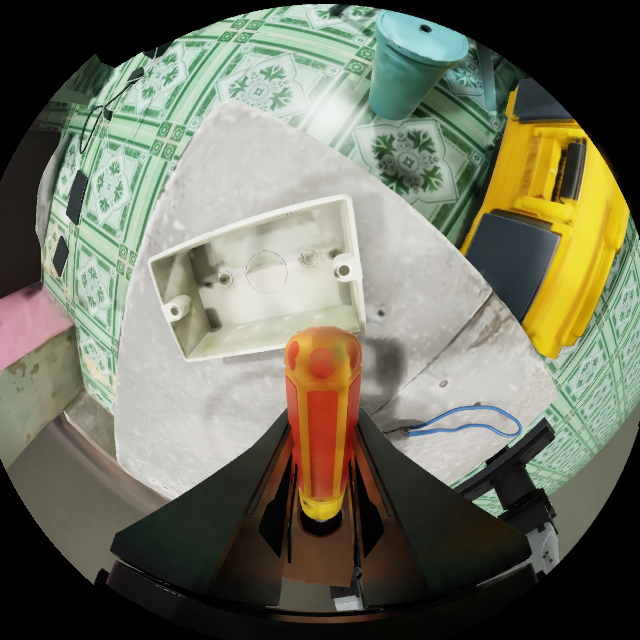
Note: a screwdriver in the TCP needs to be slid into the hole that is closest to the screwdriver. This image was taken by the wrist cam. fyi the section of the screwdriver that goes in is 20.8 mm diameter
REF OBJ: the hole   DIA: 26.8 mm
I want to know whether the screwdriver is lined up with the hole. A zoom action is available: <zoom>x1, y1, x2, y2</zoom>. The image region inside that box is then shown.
<zoom>210, 360, 430, 580</zoom>
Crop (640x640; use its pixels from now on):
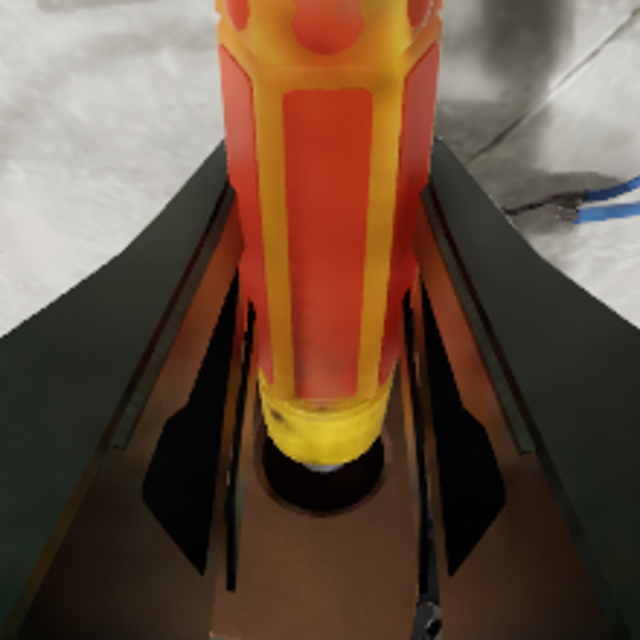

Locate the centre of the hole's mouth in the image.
(322, 454)

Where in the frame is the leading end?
(324, 451)

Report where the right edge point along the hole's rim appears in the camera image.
(393, 452)

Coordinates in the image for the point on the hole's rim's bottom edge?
(322, 518)

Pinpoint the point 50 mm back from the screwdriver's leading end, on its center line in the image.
(324, 299)

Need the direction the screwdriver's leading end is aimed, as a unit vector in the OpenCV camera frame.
[0.00, 0.96, 0.29]

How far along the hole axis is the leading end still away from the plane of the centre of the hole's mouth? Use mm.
Hard to tell when looking along the axis: about 0 to 14 mm. A look from the side would help.

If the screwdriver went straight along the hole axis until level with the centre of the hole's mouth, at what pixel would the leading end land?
(324, 451)

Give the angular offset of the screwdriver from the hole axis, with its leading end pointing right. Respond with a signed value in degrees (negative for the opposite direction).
-1

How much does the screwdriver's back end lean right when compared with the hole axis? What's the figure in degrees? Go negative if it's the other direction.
1

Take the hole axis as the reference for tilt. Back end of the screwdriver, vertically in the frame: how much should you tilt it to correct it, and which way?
25°, down

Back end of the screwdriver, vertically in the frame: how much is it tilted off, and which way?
25°, up
